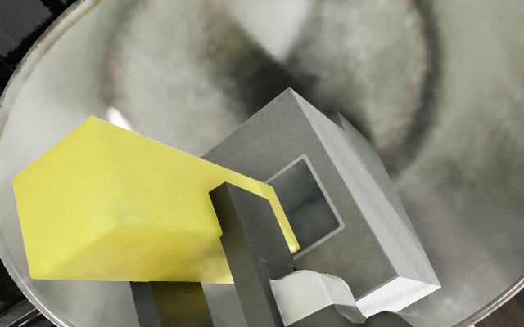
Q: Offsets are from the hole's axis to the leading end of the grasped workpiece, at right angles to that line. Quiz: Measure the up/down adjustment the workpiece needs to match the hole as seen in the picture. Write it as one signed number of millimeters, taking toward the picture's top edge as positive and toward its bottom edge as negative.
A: +9.8 mm
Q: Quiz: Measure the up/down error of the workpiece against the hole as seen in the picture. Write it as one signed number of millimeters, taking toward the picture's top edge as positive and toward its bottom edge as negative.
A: -9.8 mm
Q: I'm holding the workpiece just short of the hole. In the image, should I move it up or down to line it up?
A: up
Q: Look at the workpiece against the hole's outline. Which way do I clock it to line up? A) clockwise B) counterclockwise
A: B
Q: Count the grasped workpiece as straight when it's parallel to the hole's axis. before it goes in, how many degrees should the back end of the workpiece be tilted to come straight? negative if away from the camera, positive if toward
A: -3.9°
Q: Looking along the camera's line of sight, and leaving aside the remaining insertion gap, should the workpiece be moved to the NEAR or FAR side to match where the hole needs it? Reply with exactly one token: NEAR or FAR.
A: NEAR
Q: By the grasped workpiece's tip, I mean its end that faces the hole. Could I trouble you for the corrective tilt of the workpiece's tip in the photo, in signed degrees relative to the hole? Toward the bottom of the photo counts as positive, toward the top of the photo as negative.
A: +1.6°
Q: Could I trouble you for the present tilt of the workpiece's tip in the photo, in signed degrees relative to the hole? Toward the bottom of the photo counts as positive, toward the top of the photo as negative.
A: -1.6°
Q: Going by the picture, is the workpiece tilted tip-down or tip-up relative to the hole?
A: tip-up
